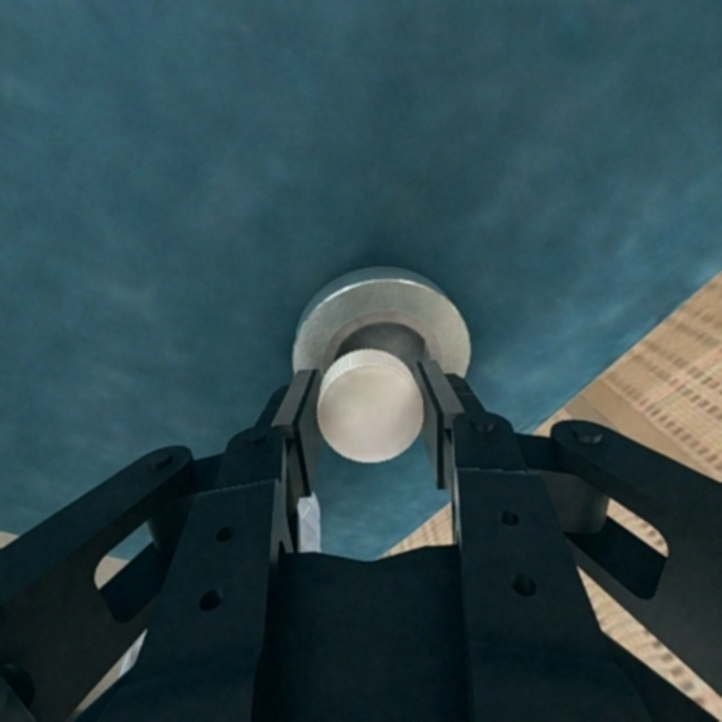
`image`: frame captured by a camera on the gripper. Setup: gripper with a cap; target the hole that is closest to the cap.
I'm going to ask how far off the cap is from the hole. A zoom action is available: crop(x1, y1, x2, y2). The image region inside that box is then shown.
crop(210, 250, 460, 500)
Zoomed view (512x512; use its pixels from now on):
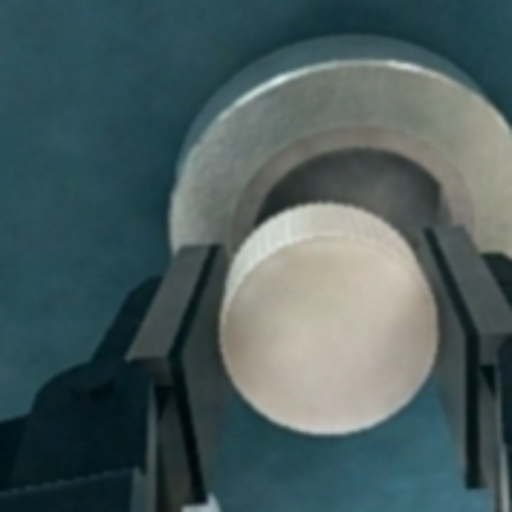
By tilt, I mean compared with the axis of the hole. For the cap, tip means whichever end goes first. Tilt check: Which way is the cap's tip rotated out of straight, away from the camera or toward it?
The tip is rotated 18° away from the camera.
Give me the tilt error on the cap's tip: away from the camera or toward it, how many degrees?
Away from the camera, 18°
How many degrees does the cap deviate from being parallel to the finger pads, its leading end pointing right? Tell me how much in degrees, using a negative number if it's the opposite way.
-3
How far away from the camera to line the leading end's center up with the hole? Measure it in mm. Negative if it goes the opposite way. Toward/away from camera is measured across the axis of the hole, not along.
-1.6
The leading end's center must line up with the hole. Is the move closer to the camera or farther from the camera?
closer
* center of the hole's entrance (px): (353, 237)
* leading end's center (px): (324, 297)
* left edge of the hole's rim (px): (255, 256)
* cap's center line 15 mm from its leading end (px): (329, 332)
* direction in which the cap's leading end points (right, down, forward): [-0.03, -0.24, 0.97]
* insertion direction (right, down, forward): [-0.07, -0.53, 0.85]
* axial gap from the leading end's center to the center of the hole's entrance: 13.7 mm
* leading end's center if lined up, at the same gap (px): (363, 282)
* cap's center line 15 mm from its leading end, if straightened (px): (333, 359)
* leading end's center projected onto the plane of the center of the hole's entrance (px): (317, 252)
